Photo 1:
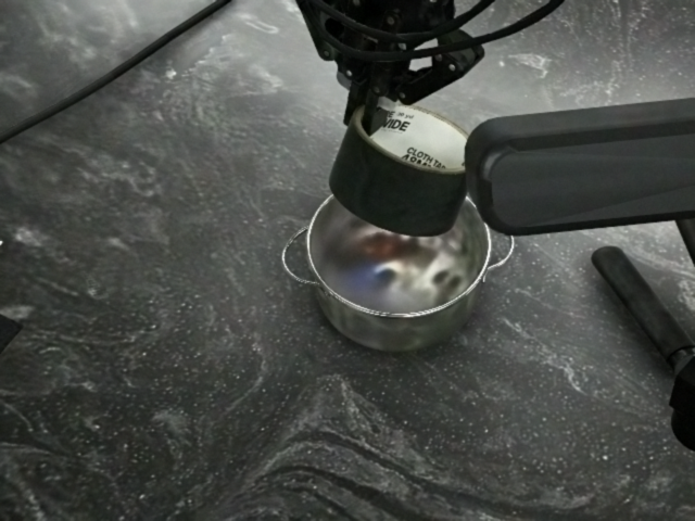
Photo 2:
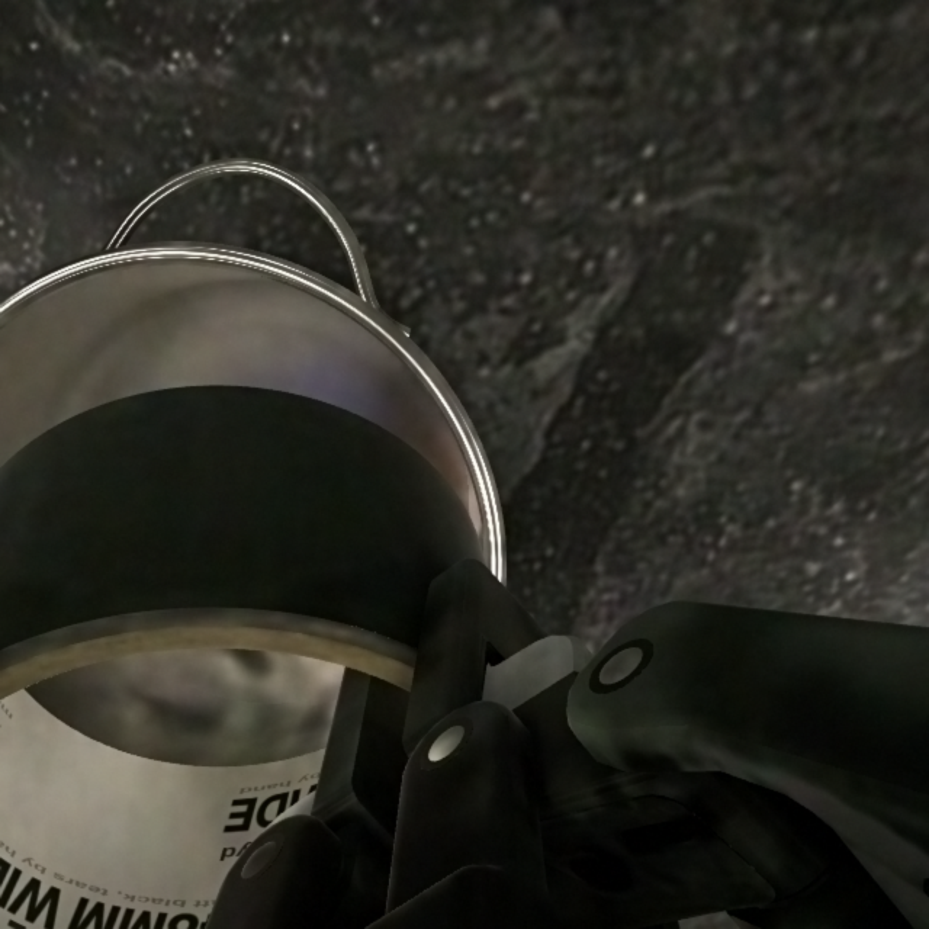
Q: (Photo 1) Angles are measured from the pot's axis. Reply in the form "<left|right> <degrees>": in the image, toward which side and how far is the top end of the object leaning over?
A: right 18
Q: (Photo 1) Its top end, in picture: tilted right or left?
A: right
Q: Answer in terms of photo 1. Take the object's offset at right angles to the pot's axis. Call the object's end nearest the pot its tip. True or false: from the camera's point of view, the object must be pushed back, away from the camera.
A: False
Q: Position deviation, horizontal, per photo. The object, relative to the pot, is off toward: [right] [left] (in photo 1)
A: Left
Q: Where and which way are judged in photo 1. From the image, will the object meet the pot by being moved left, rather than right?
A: No
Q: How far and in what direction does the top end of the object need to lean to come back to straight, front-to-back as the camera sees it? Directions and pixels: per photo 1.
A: 20° toward the camera
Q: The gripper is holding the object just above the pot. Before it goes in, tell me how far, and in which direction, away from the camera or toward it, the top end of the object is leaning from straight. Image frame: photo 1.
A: 20 degrees, away from the camera
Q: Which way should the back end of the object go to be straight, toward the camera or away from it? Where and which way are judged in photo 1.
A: Toward the camera, by 20°.
